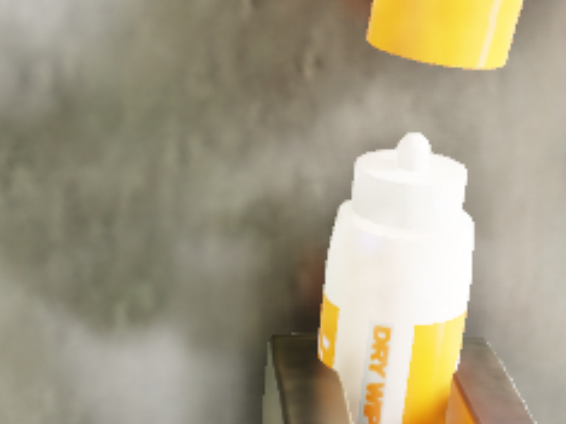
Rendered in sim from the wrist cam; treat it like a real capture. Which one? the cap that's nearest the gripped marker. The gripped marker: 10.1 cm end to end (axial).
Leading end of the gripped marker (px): [415, 133]
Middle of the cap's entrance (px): [435, 50]
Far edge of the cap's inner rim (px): [438, 38]
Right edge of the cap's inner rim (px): [499, 61]
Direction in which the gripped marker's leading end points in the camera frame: [0.04, -0.88, -0.47]
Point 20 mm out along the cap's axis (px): [397, 220]
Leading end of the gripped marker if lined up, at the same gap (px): [417, 133]
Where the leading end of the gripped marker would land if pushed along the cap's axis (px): [433, 50]
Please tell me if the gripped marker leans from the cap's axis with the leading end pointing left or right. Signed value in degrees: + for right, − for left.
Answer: -5.0
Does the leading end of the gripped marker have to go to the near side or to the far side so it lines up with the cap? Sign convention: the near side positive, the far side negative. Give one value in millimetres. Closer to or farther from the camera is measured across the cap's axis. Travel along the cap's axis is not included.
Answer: -0.4
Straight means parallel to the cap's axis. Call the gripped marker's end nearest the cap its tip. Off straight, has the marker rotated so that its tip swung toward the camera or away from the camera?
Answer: Toward the camera
